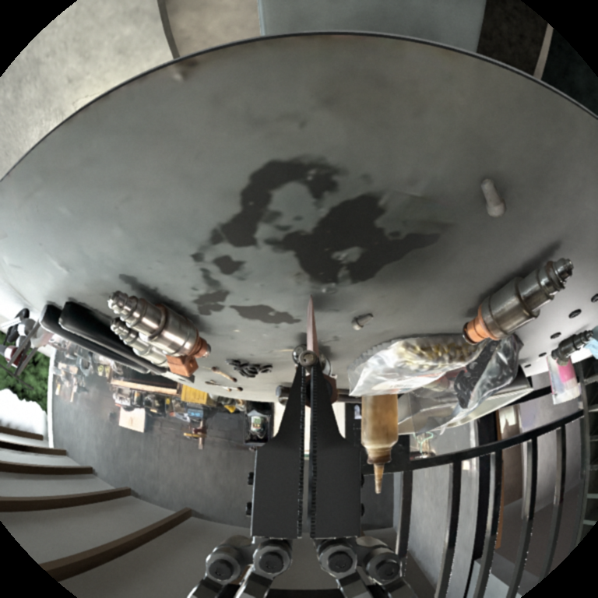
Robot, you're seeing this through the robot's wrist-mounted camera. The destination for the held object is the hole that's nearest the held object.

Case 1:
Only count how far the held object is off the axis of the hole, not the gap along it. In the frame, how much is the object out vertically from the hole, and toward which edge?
8 mm, toward the top edge

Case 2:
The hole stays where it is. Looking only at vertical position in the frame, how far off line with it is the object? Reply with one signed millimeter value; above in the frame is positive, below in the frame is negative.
+8 mm

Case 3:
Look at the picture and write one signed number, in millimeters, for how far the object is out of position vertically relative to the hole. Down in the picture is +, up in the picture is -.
-8 mm

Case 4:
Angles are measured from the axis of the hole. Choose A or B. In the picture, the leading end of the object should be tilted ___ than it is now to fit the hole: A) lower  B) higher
B

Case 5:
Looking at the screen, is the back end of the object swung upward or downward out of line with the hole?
upward

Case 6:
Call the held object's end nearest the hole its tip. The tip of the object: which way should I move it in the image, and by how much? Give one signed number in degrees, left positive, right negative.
12°

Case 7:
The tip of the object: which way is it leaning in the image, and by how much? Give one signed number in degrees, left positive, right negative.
-12°

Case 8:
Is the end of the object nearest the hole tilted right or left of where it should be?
right

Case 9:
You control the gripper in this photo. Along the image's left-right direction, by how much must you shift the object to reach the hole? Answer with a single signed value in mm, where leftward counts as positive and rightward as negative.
-3 mm

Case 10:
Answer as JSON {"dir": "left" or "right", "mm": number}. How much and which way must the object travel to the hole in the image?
{"dir": "right", "mm": 3}
